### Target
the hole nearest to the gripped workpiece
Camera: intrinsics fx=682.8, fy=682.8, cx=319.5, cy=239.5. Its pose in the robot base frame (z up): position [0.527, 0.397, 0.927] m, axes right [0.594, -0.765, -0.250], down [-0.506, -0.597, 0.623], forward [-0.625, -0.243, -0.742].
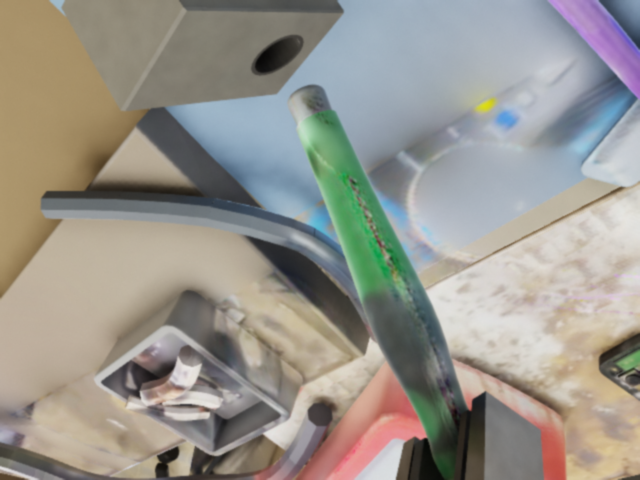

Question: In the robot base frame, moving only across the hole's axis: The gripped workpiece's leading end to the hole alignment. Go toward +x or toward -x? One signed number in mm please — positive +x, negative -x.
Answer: 0
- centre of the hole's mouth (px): (277, 55)
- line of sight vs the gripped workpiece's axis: 68 degrees
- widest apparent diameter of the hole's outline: 52 px
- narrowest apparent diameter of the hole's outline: 23 px
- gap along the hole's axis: 11 mm
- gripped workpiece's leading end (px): (303, 92)
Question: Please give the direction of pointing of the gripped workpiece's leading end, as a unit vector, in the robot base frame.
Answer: [0.11, 0.79, -0.60]
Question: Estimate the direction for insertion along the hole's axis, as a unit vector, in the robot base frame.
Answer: [0.00, 0.85, -0.53]
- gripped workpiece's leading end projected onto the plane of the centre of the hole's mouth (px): (279, 54)
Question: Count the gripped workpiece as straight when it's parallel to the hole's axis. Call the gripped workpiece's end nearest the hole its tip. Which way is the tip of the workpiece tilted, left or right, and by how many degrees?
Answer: Right, 8 degrees
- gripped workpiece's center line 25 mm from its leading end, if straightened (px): (358, 177)
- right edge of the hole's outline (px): (299, 40)
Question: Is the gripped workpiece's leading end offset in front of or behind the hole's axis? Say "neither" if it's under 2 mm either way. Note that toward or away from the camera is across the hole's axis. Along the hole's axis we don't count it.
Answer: neither
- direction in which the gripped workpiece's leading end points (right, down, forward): [-0.39, -0.90, 0.18]
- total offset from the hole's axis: 1 mm
